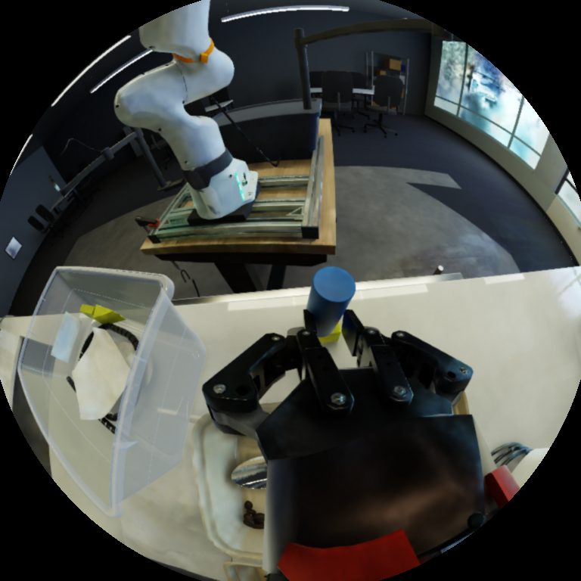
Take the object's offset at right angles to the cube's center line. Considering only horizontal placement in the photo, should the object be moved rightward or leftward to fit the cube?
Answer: It should be moved rightward.
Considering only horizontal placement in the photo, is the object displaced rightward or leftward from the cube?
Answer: It's displaced leftward.
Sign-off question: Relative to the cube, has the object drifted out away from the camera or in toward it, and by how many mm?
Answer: In toward the camera, 3.8 mm
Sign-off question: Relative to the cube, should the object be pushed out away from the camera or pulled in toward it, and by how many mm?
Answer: Out away from the camera, 3.8 mm
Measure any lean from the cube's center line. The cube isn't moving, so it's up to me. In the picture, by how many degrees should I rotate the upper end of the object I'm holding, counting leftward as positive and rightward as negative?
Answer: 10°
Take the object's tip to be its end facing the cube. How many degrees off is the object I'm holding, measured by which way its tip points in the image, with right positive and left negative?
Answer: -10°
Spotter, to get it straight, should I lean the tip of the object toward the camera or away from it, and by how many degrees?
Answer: Away from the camera, 4°
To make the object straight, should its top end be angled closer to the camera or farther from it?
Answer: It should be angled closer to the camera.
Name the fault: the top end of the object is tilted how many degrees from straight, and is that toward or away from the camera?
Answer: 4 degrees away from the camera
